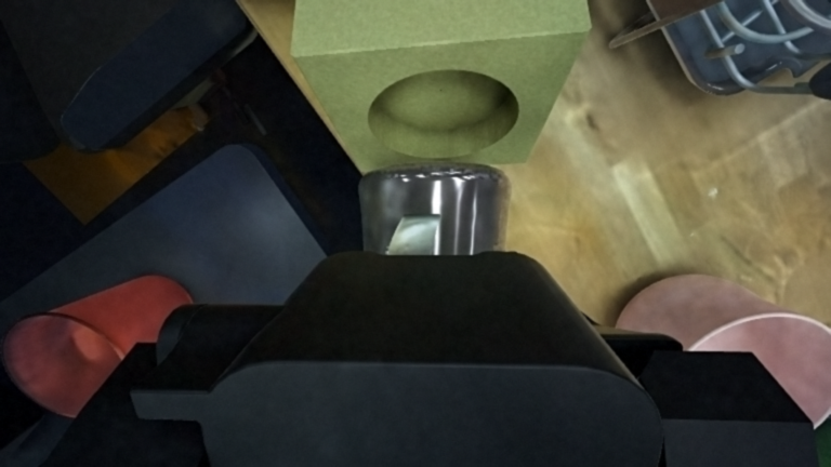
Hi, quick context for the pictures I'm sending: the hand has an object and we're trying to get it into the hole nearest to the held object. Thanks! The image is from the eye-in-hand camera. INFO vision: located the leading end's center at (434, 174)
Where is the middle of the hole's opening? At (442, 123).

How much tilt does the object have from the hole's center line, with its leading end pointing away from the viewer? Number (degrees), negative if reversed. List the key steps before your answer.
If it were straight, the object would be seen about 65° from end-on
It's seen about 80° from end-on
Its tail end leans 80 - 65 = 15° away from the viewer, so its leading end points toward the viewer
So: -15
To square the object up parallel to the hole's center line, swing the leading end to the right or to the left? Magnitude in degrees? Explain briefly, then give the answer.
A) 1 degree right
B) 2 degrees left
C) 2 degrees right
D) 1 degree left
Leading end at (434, 174)
30 mm back along its center line: (434, 232)
If it were straight, that would be at (436, 230)
The difference has a component of 1.9 px to the left
At about 2.0 px/mm, that's 1.9 / 2.0 = 1.0 mm
Its tail end leans asin(1.0 / 30) = 2° that way, so its leading end points to the right
So: B
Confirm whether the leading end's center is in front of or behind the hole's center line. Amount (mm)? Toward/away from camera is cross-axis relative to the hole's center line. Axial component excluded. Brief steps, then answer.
Leading end at (434, 174), hole at (442, 123)
Gap along the axis ≈ 31.2 mm
Pushed straight in, it lands at (433, 120)
Its miss has a component of 3.4 px toward the viewer
Scale that way ≈ 1.07 px/mm
Offset = 3.4 / 1.07 = 3.2 mm
So: 3.2 mm in front
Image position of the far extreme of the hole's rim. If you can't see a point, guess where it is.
(442, 158)
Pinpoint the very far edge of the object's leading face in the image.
(436, 184)
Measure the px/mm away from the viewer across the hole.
1.0
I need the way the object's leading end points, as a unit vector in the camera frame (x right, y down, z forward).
[0.00, -1.00, 0.00]
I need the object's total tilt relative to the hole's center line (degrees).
15
